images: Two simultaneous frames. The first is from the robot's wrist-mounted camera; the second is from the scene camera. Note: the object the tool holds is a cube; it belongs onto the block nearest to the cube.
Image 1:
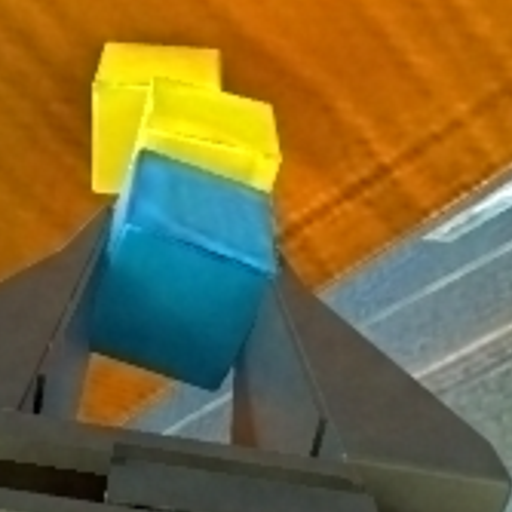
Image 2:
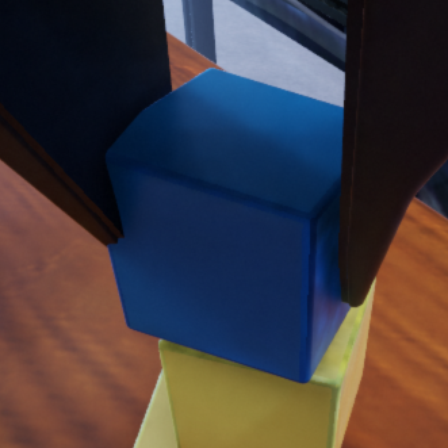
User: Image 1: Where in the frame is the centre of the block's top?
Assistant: (193, 208)
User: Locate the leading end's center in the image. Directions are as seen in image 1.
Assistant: (181, 227)
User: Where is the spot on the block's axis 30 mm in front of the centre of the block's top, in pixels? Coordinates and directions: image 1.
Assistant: (189, 290)
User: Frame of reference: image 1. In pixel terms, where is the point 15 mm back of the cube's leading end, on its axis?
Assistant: (177, 268)
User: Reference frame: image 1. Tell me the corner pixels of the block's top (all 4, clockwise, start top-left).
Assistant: (140, 125), (283, 158), (241, 283), (111, 255)
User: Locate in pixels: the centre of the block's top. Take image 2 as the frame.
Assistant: (278, 303)
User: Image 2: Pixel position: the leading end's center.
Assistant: (261, 298)
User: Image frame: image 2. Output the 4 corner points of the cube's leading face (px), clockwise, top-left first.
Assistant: (224, 226), (373, 273), (306, 388), (123, 329)
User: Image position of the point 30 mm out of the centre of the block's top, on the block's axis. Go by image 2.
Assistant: (277, 139)
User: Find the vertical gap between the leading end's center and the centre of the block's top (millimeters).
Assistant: 3.2
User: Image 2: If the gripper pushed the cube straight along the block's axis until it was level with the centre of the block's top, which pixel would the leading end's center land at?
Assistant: (261, 313)
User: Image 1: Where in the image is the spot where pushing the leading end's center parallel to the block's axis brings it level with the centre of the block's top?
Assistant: (181, 220)
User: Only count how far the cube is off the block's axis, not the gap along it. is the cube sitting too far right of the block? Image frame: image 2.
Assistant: no
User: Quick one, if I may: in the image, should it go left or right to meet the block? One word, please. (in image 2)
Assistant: right
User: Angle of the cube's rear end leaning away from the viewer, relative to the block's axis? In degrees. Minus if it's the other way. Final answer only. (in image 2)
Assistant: -1
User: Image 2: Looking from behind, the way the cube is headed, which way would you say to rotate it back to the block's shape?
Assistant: Counterclockwise.
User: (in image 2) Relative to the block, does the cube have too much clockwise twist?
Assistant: Yes.
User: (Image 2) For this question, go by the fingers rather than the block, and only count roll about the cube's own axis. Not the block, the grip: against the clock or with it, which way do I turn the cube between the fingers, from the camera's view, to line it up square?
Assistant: against
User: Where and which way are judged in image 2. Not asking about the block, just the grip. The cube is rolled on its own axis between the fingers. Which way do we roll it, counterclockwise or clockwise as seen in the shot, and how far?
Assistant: Counterclockwise, 12°
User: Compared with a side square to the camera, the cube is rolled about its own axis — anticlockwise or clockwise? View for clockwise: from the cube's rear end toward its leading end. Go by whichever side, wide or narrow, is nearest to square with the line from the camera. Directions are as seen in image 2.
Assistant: clockwise
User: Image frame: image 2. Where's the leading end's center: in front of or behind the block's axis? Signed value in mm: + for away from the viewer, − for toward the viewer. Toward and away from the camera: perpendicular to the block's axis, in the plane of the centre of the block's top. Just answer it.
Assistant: -2.6
